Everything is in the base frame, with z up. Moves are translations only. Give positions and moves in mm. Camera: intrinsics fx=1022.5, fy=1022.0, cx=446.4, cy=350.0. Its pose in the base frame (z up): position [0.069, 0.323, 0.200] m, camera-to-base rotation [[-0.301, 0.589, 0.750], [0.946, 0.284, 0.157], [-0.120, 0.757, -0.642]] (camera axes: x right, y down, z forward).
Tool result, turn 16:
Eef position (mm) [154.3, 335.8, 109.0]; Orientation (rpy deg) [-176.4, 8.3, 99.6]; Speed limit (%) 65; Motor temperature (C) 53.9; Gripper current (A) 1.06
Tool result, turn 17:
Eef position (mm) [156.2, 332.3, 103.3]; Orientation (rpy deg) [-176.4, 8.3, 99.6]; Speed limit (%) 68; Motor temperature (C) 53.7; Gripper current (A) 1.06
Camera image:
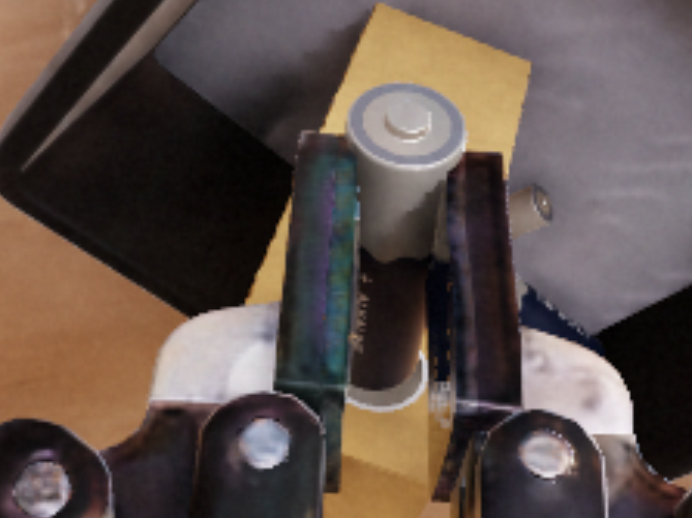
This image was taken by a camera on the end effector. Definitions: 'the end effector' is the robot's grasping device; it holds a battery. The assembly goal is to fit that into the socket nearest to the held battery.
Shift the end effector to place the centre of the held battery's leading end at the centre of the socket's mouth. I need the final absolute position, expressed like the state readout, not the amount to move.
[158.6, 332.8, 103.2]

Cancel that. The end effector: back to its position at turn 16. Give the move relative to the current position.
[-1.9, 3.5, 5.7]

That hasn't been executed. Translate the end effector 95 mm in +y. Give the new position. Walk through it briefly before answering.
Now at [156.2, 332.3, 103.3]
Move by [0.0, 95.0, 0.0]
x: 156.2 + 0.0 = 156.2
y: 332.3 + 95.0 = 427.3
z: 103.3 + 0.0 = 103.3
Answer: [156.2, 427.3, 103.3]
